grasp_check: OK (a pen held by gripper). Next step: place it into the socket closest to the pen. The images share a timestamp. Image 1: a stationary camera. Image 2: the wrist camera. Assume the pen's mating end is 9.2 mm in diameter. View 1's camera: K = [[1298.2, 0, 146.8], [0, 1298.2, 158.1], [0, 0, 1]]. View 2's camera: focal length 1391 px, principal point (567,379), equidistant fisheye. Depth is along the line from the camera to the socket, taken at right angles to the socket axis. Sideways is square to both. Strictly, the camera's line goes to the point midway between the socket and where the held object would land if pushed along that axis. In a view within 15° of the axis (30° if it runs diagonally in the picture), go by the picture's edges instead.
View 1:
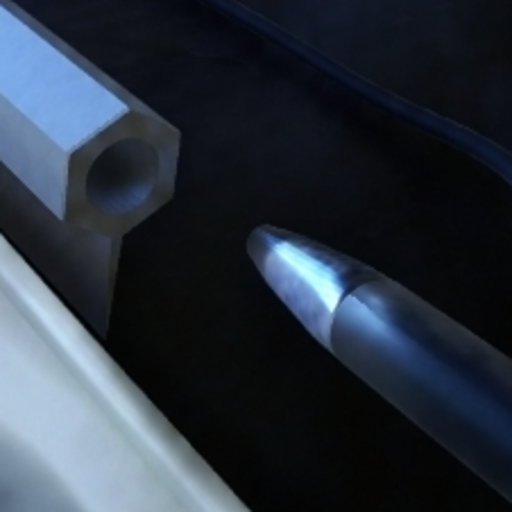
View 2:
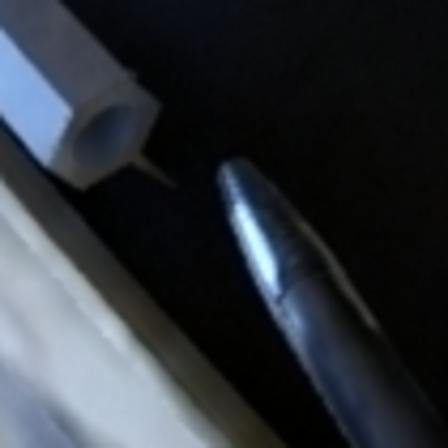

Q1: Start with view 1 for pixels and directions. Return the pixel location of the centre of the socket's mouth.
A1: (123,176)
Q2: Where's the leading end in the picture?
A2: (262,242)
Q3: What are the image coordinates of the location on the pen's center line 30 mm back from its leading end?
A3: (422,361)
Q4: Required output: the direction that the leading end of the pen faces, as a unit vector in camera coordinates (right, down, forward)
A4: [-0.39, -0.30, 0.87]
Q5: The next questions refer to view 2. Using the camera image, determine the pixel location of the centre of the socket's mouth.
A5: (105,136)
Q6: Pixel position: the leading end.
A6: (233,170)
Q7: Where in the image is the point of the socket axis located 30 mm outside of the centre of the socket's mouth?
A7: (250,295)
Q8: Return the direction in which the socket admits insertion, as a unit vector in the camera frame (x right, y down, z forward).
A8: [-0.69, -0.68, 0.25]
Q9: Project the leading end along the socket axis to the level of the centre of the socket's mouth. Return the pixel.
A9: (158,92)
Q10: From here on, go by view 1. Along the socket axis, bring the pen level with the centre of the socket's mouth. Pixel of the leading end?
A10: (182,176)
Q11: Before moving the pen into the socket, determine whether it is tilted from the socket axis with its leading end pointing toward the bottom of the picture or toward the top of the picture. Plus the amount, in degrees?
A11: Down, 1.2°
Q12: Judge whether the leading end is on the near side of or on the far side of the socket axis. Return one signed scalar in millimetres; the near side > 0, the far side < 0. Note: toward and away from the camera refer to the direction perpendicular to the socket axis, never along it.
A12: -7
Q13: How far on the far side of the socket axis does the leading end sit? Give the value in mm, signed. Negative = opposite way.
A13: 7
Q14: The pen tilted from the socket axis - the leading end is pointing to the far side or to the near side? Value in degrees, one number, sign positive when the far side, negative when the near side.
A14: 13.5
